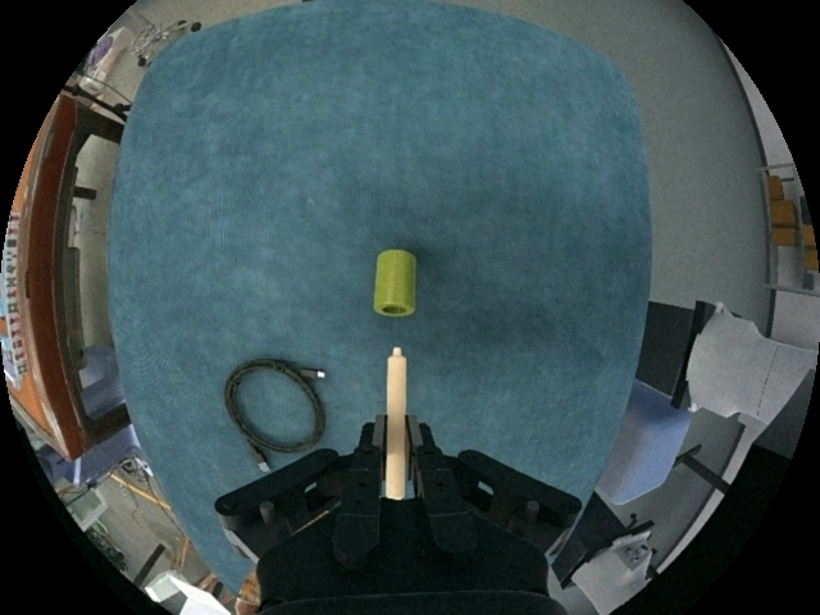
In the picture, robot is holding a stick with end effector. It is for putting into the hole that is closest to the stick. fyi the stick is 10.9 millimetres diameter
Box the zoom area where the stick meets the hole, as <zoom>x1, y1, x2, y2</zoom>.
<zoom>340, 270, 500, 430</zoom>
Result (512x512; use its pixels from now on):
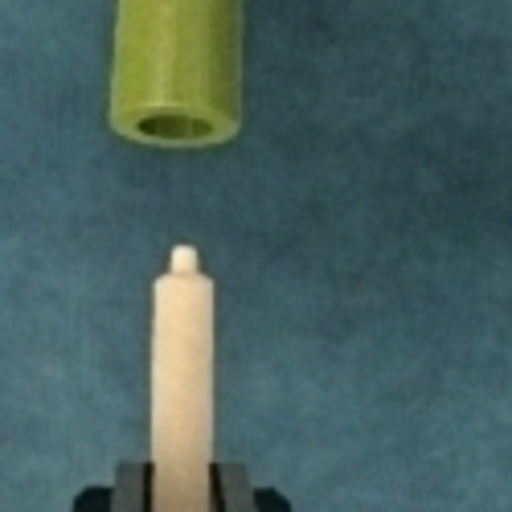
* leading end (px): (184, 247)
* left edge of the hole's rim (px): (136, 126)
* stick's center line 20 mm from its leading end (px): (182, 352)
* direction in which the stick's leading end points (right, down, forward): [0.01, -0.95, 0.32]
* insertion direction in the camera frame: [0.03, -0.95, 0.32]
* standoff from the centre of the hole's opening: 25.6 mm
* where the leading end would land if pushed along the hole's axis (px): (190, 119)

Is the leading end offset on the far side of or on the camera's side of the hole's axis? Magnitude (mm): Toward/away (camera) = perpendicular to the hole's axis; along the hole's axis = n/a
Can't tell exactly from this view: somewhere between 13.0 mm to the camera's side and 1.0 mm to the camera's side. A closer look or another angle would help.
